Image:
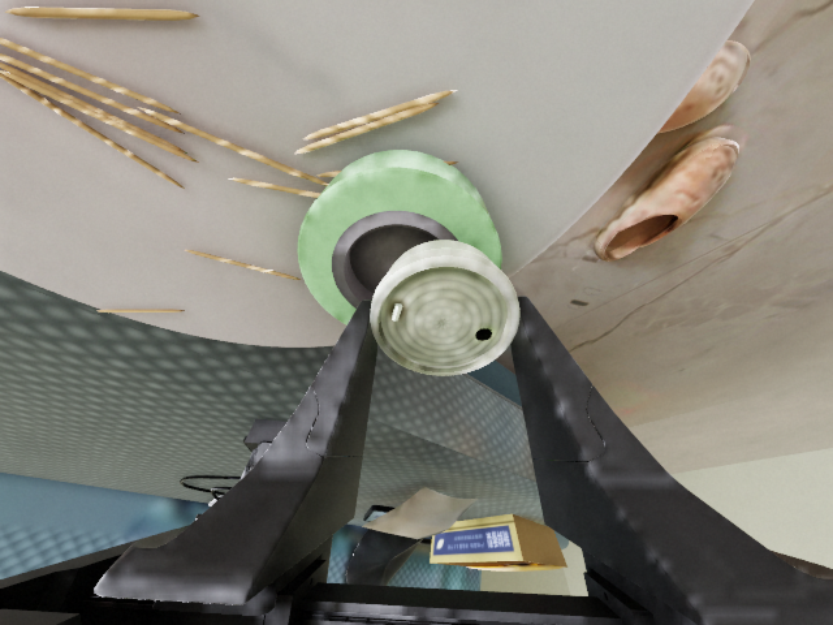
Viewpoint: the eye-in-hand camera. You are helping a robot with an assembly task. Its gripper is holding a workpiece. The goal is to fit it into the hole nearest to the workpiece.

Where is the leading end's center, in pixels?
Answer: [441, 296]

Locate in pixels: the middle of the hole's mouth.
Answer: [400, 277]

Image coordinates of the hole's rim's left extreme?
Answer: [344, 276]

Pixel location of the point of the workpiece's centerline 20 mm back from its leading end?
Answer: [443, 326]

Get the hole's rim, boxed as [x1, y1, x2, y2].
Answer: [343, 224, 456, 317]

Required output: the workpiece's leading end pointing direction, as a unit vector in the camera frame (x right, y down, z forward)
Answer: [0.04, -0.57, 0.82]

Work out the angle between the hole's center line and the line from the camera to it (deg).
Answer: 36 deg

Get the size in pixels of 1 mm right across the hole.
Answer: 2.1

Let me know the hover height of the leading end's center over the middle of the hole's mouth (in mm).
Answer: 18.0 mm

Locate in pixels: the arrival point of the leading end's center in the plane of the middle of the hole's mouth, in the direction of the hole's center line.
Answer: [439, 270]

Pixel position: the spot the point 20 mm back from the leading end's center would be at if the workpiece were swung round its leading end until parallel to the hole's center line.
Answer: [444, 333]

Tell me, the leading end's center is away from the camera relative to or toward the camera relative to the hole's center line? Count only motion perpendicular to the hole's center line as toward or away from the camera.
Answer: toward

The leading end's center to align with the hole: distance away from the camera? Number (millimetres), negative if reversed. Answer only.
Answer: 4.2

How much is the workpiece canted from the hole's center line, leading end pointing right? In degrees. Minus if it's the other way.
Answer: 1

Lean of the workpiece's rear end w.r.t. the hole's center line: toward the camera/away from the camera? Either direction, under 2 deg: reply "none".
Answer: toward

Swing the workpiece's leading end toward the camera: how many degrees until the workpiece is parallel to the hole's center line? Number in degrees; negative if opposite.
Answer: 9
